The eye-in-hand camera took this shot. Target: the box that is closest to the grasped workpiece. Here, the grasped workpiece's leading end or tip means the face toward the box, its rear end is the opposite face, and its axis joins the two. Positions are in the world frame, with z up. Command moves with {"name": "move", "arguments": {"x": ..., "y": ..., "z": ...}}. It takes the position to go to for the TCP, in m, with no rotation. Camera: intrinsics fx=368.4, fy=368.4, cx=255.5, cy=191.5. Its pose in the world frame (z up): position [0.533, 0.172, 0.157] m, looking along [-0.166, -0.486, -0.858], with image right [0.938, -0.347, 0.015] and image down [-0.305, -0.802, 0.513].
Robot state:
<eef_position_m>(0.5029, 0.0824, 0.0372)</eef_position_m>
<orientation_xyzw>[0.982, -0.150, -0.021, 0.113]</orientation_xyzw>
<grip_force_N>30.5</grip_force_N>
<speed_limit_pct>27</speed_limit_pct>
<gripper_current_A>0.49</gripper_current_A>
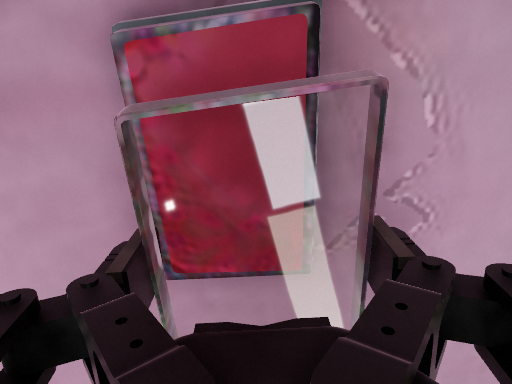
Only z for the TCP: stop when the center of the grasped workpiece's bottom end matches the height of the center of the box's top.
{"name": "move", "arguments": {"x": 0.5029, "y": 0.0824, "z": 0.0077}}

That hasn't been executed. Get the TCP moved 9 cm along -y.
{"name": "move", "arguments": {"x": 0.5029, "y": -0.0076, "z": 0.0372}}
